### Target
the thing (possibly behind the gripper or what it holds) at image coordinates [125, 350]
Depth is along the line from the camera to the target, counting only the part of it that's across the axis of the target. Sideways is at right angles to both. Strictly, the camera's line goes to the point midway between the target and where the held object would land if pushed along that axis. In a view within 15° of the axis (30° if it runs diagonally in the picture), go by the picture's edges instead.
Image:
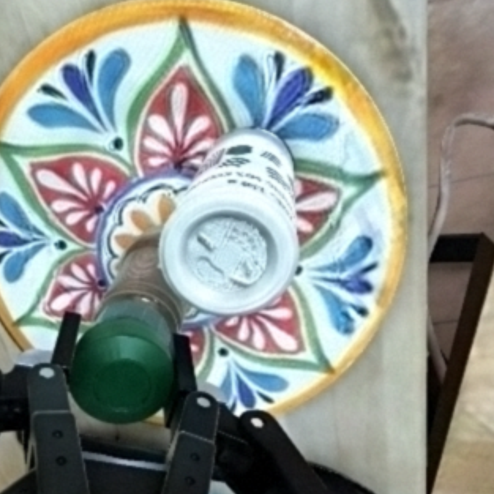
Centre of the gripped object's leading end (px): [121, 361]
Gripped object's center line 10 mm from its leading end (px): [121, 375]
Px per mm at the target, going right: 2.3
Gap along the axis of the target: 9.1 mm
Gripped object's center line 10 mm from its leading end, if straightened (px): [115, 375]
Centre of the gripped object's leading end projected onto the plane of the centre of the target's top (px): [126, 350]

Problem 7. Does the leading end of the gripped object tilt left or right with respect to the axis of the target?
Left

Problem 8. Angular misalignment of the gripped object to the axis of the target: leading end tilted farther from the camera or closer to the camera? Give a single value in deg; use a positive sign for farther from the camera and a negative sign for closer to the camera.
+8

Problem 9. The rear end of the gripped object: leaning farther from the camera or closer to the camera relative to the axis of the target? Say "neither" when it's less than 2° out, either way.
Closer
